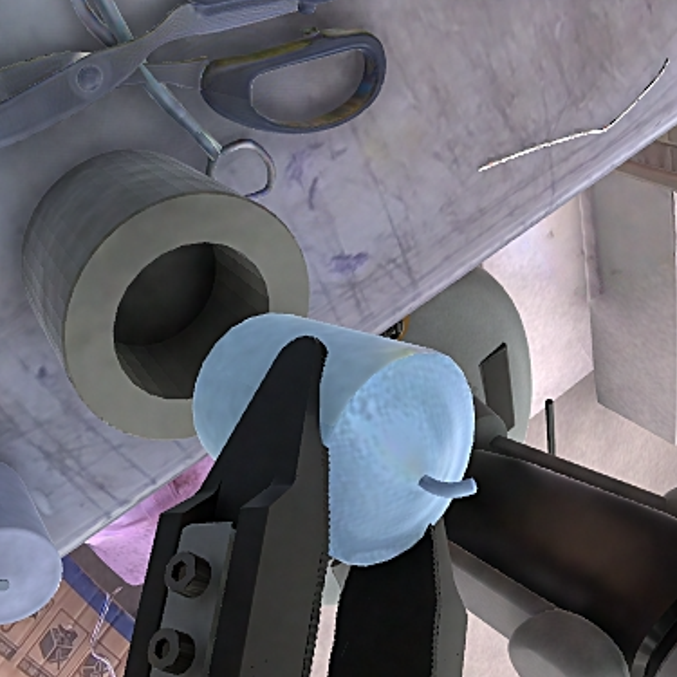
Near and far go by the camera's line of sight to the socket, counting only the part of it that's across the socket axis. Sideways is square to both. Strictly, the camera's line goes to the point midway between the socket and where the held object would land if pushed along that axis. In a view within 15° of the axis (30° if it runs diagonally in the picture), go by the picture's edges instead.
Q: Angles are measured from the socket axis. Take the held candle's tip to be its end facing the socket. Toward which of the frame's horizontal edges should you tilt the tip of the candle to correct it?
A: Toward the top edge
